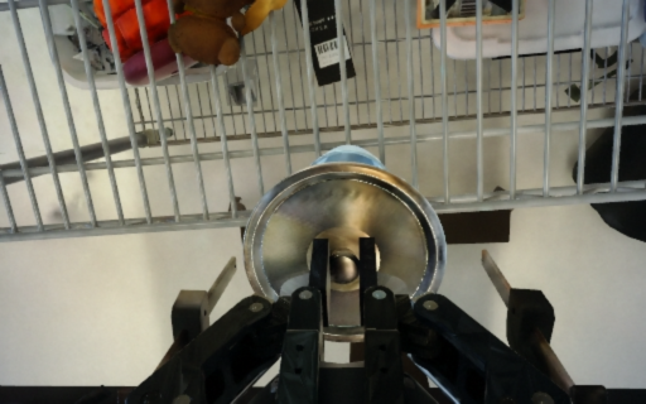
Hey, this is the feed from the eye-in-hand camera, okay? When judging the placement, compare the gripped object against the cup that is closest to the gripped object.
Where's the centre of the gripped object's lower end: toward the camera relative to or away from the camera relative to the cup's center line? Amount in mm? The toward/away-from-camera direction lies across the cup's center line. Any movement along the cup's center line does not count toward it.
26.8 mm away

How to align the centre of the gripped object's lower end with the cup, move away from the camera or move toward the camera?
Toward

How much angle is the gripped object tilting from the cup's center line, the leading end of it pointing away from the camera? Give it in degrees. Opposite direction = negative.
-5

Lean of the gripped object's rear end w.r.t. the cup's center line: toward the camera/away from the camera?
Away

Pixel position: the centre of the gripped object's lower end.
(343, 255)

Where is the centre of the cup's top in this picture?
(346, 199)

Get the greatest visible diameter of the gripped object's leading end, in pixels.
173

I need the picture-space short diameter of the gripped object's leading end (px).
153

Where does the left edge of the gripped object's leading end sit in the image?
(257, 247)

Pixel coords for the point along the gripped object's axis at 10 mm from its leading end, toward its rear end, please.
(342, 265)

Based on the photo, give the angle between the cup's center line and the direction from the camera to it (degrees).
15

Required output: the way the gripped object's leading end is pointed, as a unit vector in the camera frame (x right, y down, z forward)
[0.06, -0.35, 0.93]

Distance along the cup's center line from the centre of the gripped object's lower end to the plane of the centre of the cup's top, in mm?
Unclear from nearly end-on: roughly 4 to 28 mm. A side view would help.

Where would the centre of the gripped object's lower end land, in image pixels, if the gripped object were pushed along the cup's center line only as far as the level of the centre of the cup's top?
(343, 250)

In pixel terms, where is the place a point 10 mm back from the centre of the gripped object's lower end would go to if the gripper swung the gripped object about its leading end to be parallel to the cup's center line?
(342, 263)
